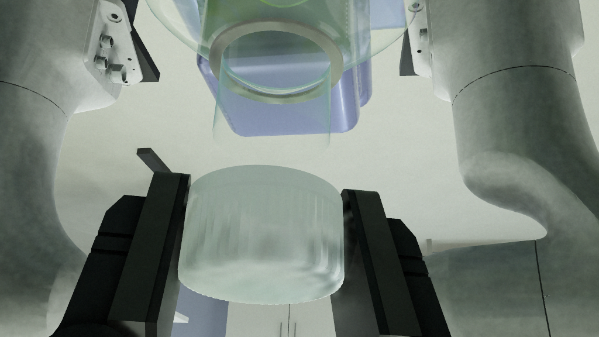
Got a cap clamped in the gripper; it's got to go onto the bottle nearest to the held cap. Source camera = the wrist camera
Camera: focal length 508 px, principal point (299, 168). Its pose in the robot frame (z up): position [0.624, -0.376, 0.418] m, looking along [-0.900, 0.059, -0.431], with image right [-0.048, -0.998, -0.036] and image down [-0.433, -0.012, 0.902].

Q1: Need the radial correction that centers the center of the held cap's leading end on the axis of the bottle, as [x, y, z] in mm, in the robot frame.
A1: [0.0, -0.3, 0.0]

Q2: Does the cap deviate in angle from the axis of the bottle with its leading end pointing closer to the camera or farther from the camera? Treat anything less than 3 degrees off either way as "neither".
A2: Farther

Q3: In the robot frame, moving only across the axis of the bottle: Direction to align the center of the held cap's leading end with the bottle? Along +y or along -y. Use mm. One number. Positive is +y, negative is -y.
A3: 0

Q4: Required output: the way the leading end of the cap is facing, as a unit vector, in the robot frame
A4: [-0.07, 0.02, -1.00]

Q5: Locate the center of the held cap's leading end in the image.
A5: (265, 202)

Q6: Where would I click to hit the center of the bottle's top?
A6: (276, 68)

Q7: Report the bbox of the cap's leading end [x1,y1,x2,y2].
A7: [187, 163, 342, 231]

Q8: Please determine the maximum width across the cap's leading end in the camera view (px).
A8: 155

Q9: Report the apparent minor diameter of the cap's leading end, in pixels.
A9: 67

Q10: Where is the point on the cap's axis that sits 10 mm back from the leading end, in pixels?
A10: (262, 247)

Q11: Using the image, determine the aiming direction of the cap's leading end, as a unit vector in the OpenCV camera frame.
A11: [0.02, -0.87, 0.49]

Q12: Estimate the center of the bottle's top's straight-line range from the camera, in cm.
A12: 12.3 cm

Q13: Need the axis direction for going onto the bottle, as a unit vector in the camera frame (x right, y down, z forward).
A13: [0.04, -0.90, 0.43]

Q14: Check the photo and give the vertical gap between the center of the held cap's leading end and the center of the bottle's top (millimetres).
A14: 34

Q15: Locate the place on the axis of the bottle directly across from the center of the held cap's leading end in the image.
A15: (267, 202)
